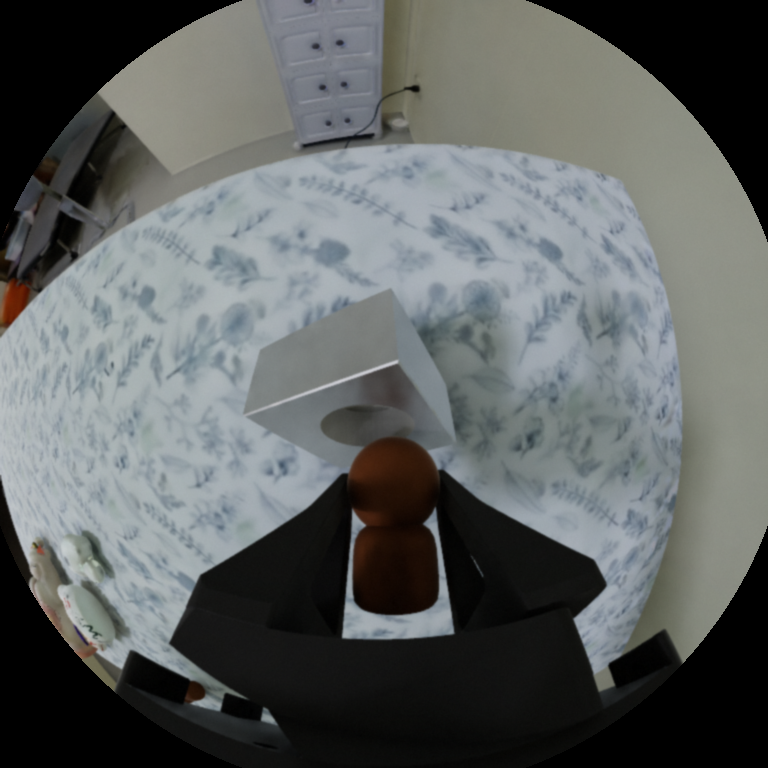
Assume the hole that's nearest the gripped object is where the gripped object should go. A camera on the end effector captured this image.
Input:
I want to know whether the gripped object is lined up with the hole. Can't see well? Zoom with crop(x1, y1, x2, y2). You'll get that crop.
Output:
crop(270, 280, 610, 620)
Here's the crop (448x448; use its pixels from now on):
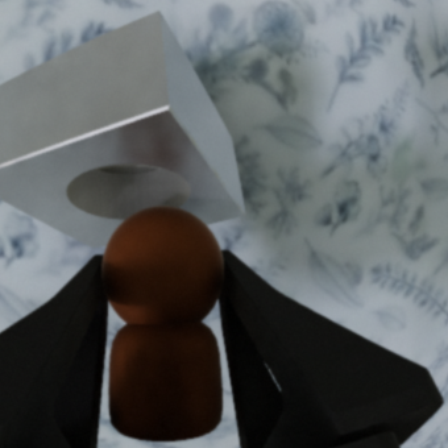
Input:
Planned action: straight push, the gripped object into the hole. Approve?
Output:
Not yet. Tilt the gripped object's back end 8° closer to the camera, pivoting on its leading end. Move the gripped object 9.6 mm left and 6.8 mm closer to the camera. Then push it straight in.
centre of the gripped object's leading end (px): (161, 208)
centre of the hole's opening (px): (128, 195)
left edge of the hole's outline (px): (67, 197)
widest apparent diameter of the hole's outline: 124 px
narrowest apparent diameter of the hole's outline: 55 px
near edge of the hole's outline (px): (124, 164)
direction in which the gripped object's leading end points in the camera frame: [-0.02, -0.89, 0.46]
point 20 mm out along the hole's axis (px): (130, 261)
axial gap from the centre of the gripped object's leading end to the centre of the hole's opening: 1.3 mm
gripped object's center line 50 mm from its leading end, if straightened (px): (171, 374)
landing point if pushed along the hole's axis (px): (160, 204)
